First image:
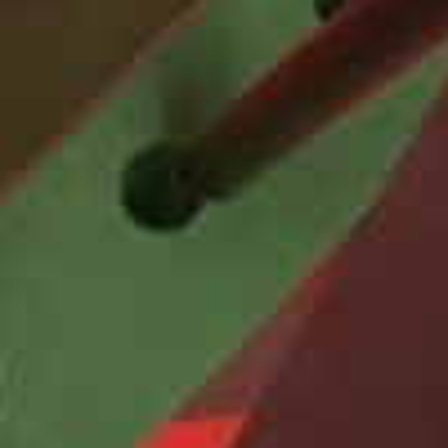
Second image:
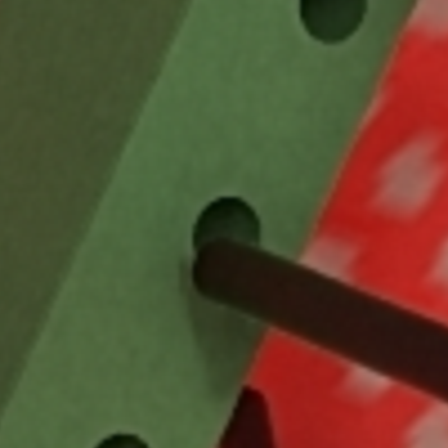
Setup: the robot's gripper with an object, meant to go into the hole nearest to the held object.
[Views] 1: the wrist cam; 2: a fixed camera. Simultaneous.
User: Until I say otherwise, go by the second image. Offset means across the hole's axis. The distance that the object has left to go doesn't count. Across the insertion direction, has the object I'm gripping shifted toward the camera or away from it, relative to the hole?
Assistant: It has shifted toward the camera.
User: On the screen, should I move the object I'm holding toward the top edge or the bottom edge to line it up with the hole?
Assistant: top
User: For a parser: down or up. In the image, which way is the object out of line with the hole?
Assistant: down
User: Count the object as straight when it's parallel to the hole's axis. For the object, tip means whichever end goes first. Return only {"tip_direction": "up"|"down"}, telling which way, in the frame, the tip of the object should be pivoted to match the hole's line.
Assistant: {"tip_direction": "down"}
